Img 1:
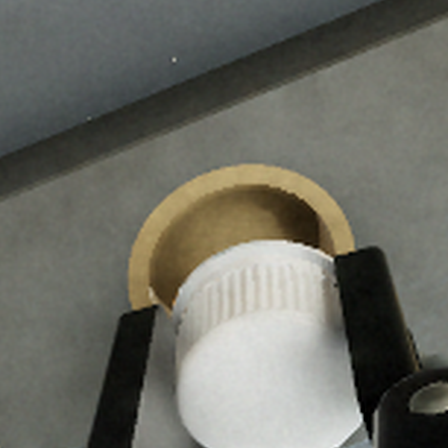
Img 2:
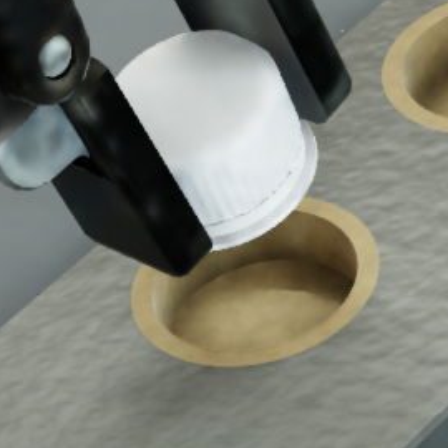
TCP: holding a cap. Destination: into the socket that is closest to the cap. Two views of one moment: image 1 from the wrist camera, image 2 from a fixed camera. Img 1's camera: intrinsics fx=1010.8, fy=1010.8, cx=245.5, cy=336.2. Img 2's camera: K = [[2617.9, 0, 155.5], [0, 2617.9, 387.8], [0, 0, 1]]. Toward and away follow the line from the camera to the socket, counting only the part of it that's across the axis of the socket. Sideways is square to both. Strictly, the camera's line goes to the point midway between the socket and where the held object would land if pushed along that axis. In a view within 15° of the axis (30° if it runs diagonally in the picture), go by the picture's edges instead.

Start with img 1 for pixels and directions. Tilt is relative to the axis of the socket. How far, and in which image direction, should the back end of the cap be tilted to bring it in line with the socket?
11° to the right

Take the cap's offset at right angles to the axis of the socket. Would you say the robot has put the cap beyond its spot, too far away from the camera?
No

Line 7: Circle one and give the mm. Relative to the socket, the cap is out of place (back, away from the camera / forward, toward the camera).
Forward, toward the camera, 1 mm

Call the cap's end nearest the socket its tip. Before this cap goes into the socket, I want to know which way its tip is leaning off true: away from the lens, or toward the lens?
Toward the lens
